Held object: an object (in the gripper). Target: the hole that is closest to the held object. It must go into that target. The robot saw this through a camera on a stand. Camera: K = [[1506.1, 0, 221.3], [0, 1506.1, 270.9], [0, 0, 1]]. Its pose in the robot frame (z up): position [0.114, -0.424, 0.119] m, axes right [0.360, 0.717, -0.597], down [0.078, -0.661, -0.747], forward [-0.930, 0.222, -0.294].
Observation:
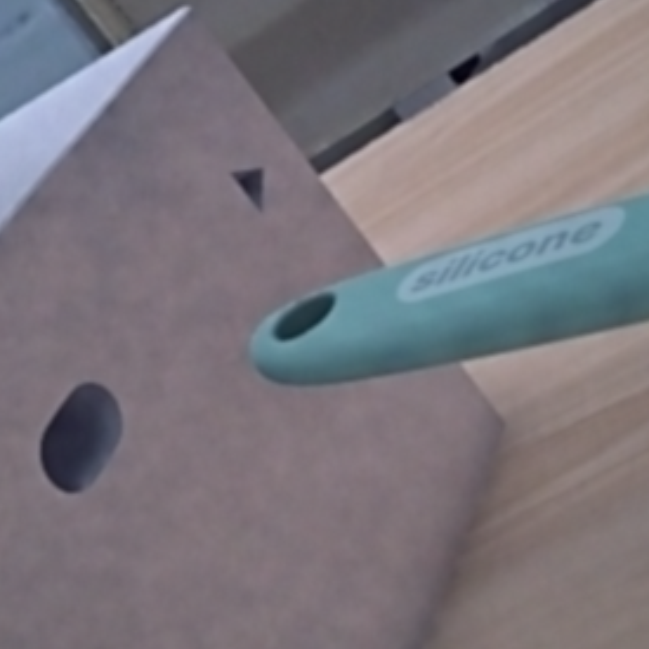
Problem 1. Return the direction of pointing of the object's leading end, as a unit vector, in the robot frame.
[-0.83, -0.55, 0.10]

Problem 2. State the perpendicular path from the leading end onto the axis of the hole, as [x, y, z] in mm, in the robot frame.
[1.4, -2.0, -0.9]

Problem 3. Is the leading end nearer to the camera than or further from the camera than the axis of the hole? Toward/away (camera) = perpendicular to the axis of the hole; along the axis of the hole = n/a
further

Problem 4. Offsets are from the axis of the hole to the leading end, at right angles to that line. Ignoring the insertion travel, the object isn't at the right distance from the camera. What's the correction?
Bring it closer to the camera.

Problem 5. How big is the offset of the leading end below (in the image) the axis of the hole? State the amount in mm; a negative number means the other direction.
-2

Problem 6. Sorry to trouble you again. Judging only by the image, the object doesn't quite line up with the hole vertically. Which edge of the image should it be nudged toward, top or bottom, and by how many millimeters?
Bottom, 2 mm

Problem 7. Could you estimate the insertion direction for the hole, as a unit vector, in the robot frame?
[-0.82, -0.57, 0.00]

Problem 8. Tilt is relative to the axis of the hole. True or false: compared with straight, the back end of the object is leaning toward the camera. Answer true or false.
false

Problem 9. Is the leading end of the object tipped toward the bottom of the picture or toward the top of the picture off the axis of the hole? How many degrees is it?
5.7 degrees up
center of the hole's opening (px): (82, 436)
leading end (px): (259, 351)
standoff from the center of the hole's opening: 29 mm
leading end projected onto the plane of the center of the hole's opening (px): (87, 417)
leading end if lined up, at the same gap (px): (255, 371)
